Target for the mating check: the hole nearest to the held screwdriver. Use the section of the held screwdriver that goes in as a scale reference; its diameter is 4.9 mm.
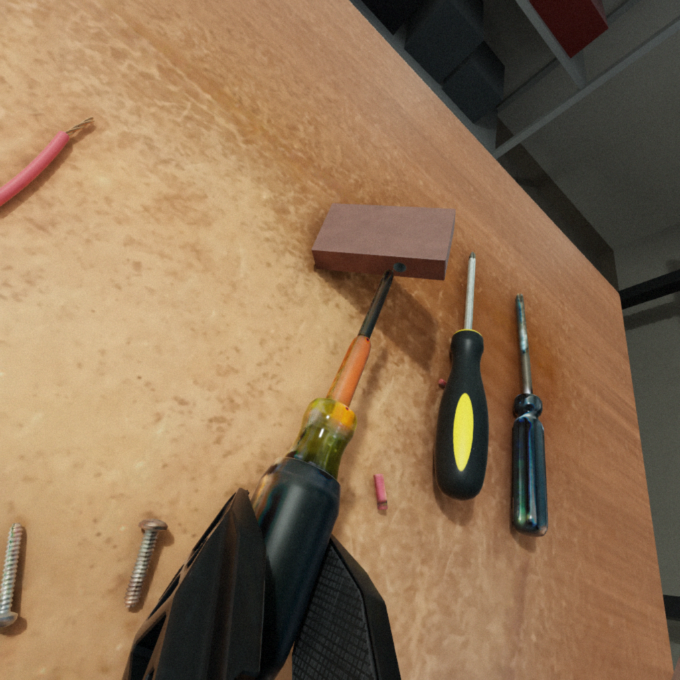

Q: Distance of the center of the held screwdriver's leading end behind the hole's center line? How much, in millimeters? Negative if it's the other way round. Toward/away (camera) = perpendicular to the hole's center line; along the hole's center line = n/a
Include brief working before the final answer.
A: Leading end at [390, 271], hole at [399, 267]
Gap along the axis ≈ 6.3 mm
Pushed straight in, it lands at [393, 260]
Its miss has a component of 5.0 px toward the viewer
Scale that way ≈ 1.66 px/mm
Offset = 5.0 / 1.66 = 3.0 mm
Final answer: -3.0
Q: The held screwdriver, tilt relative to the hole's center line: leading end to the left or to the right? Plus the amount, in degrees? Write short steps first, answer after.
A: Leading end at [390, 271]
50 mm back along its center line: [350, 366]
If it were straight, that would be at [362, 369]
The difference has a component of 11.8 px to the left
At about 2.79 px/mm, that's 11.8 / 2.79 = 4.2 mm
Its rear end leans asin(4.2 / 50) = 5° that way, so its leading end points to the right
Final answer: Right, 5°
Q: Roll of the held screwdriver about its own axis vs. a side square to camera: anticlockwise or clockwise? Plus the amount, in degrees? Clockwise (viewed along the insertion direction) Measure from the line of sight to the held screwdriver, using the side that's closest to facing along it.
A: Unclear from this view: probably between 9° anticlockwise and 38° anticlockwise. A closer look or another angle would help.
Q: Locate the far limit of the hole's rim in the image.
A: [398, 271]
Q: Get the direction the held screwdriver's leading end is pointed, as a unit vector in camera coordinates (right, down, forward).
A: [0.35, -0.77, 0.53]
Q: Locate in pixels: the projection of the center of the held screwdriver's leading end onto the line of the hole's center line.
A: [396, 277]
